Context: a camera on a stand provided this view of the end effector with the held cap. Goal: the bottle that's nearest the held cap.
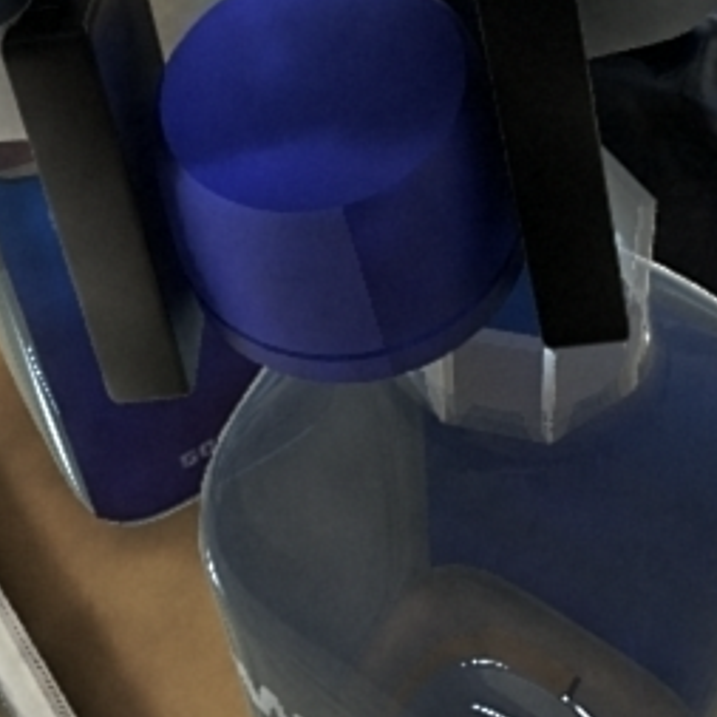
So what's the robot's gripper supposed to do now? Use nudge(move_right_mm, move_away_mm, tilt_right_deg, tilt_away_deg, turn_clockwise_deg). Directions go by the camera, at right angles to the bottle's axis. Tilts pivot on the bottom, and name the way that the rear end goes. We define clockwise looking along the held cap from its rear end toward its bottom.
nudge(14.4, 2.4, 6, 0, 0)
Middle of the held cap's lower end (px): (355, 226)
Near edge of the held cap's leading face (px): (358, 389)
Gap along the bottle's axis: 4 mm
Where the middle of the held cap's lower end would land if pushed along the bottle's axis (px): (358, 253)
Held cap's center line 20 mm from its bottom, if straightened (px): (337, 89)
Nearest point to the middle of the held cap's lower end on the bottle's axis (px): (514, 198)
